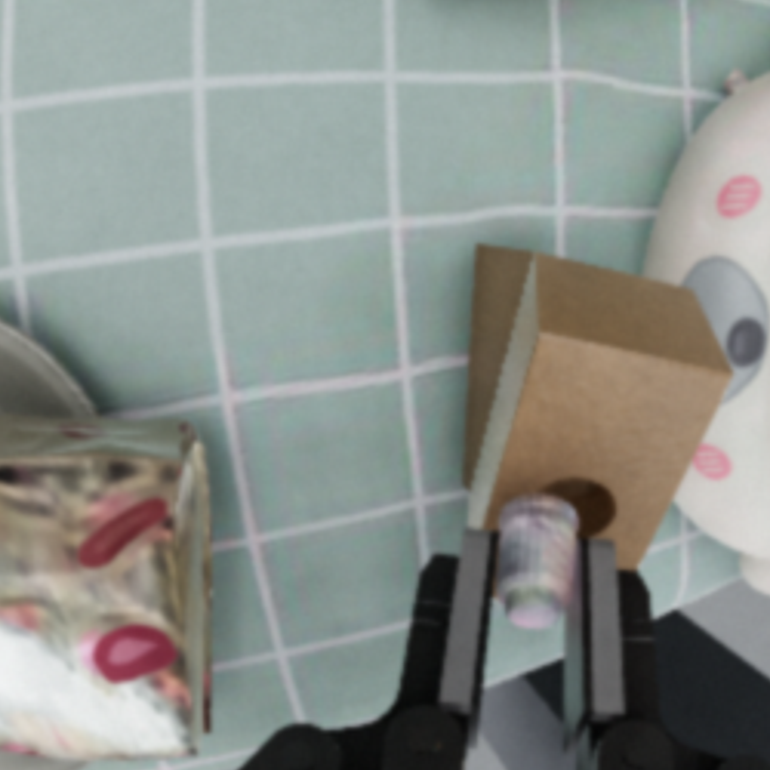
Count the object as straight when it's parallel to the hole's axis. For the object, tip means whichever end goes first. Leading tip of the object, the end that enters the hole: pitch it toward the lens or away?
Away
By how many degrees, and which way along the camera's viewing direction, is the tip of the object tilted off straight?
4° toward the camera
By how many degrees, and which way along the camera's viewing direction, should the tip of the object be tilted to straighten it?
4° away from the camera
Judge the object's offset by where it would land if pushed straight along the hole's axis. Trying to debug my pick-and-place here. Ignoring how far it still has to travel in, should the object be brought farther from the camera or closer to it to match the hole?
Farther
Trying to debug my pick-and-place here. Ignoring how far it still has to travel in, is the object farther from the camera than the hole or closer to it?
Closer
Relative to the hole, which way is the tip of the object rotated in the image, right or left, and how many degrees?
Right, 4 degrees
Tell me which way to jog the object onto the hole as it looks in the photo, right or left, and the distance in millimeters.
Right, 7.2 millimeters
